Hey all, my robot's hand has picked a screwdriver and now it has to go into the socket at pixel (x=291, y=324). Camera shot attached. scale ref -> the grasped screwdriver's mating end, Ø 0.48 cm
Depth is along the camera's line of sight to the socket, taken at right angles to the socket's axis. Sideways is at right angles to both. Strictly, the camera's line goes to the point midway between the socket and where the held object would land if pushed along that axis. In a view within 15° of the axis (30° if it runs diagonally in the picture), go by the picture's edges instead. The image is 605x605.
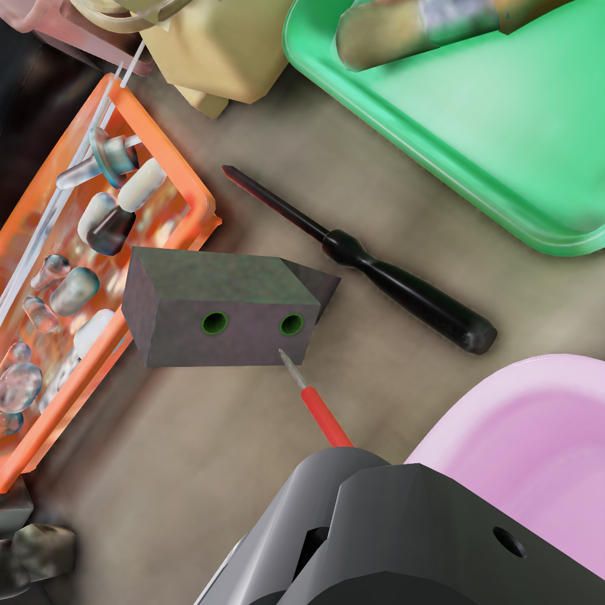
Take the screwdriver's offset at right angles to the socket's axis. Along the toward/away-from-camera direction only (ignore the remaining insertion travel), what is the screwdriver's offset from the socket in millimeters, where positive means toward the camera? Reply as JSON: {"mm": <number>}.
{"mm": 9.3}

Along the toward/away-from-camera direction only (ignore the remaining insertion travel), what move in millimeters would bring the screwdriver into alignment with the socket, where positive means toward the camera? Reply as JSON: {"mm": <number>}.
{"mm": -9.3}

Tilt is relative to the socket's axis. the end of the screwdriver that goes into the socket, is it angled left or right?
right

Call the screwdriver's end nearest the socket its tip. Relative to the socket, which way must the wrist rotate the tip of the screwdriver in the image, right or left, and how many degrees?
Left, 2 degrees

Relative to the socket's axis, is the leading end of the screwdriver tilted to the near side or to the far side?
far side
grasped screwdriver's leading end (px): [279, 349]
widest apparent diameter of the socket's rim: 22 px
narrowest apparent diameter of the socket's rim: 16 px
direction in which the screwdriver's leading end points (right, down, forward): [-0.38, -0.49, 0.78]
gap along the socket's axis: 16.8 mm
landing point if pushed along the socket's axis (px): [259, 321]
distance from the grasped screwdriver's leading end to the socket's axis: 12.2 mm
